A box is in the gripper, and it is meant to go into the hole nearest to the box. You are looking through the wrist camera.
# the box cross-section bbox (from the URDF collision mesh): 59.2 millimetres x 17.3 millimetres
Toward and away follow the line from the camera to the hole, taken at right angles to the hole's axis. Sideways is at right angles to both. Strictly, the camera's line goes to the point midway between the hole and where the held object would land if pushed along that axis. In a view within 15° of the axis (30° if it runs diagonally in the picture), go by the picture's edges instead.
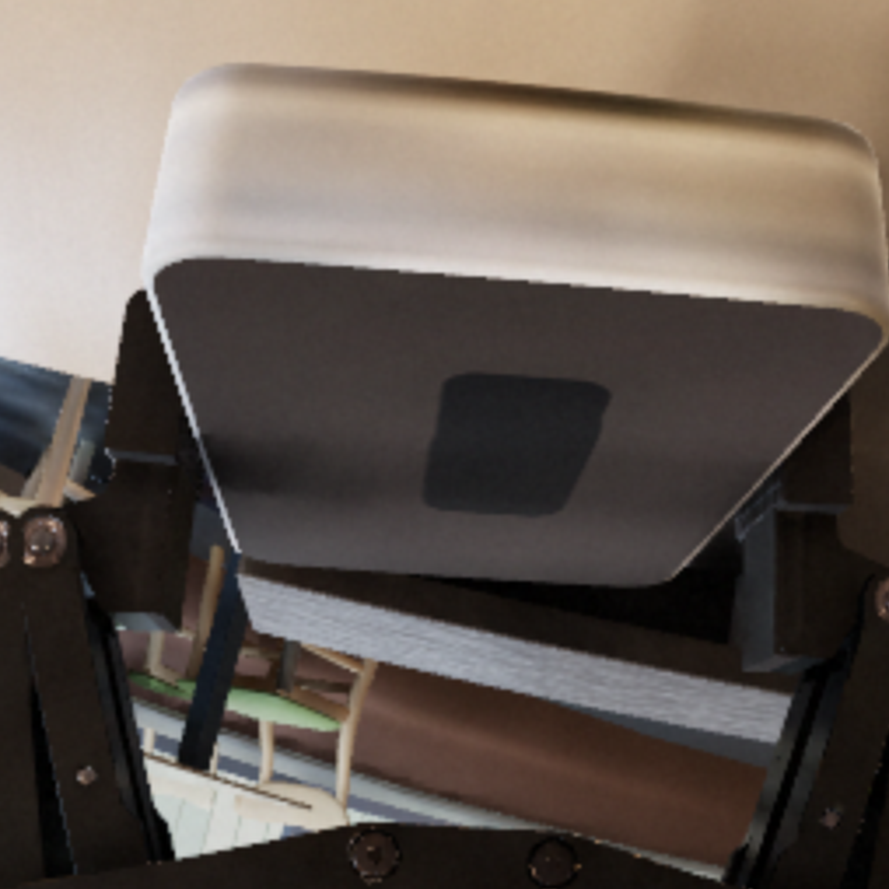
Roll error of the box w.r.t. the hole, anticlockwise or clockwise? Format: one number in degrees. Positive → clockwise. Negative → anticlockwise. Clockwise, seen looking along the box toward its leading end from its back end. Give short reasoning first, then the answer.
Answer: Across its leading end, its midline runs from (261, 503) to (647, 530)
Matched to the hole, that would run from (266, 474) to (645, 559)
So it's rolled about 9° anticlockwise
Answer: -9
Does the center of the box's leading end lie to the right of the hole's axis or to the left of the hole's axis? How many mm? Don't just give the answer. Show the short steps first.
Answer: Leading end at (455, 517), hole at (591, 545)
Gap along the axis ≈ 2.7 mm
Pushed straight in, it lands at (454, 523)
Its miss has a component of 131.4 px to the left
Scale that way ≈ 7.09 px/mm
Offset = 131.4 / 7.09 = 18.5 mm
Answer: Left, 18.5 mm
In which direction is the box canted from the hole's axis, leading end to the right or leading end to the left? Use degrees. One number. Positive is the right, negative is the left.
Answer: +2
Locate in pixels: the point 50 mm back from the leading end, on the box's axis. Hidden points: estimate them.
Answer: (490, 375)
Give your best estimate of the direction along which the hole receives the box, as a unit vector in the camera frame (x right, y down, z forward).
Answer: [-0.13, 0.36, 0.93]
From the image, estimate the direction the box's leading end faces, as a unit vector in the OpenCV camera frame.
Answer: [-0.11, 0.37, 0.92]
